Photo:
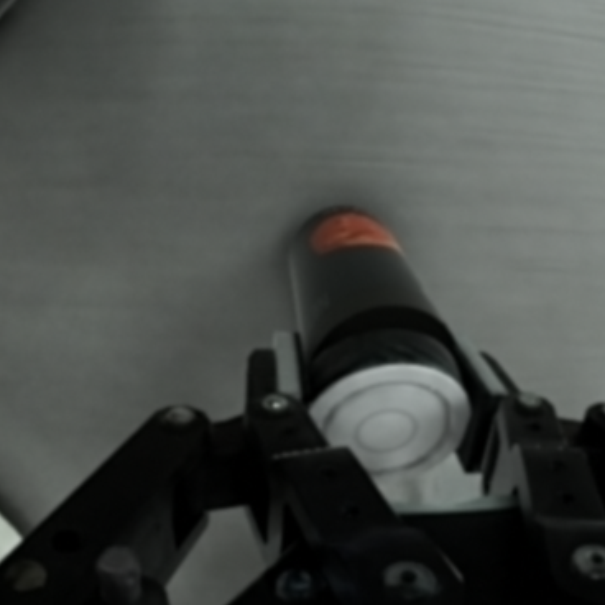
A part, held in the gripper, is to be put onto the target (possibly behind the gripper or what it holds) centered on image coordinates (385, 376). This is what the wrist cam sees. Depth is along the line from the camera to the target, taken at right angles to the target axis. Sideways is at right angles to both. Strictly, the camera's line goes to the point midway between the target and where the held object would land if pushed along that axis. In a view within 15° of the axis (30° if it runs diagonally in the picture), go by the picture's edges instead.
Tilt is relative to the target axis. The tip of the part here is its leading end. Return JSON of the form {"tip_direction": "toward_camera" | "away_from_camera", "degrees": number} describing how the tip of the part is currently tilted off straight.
{"tip_direction": "toward_camera", "degrees": 10}

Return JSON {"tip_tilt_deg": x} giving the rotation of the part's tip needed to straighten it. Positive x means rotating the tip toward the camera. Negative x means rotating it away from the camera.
{"tip_tilt_deg": -10}

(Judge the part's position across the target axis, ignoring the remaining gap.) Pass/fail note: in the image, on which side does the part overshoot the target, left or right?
Left

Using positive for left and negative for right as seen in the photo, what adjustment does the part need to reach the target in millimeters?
-3 mm

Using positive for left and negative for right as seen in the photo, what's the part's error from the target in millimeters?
+3 mm

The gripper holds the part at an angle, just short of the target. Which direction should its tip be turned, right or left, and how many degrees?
Left, 4 degrees
